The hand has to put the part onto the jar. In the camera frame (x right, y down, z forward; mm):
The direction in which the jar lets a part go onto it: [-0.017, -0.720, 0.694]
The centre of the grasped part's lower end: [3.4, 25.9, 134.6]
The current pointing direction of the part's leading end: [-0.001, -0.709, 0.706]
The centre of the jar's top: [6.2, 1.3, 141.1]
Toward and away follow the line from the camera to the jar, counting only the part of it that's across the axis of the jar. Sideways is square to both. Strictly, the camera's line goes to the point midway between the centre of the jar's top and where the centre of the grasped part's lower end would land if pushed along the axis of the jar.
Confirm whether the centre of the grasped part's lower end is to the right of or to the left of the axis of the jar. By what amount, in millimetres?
Left, 4 mm
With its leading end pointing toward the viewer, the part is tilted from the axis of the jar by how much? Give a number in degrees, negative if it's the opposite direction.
-1
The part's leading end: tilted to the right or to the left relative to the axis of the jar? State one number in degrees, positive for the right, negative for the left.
1
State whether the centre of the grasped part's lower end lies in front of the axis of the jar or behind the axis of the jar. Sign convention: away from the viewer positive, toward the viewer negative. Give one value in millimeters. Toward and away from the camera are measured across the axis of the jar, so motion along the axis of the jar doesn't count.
12
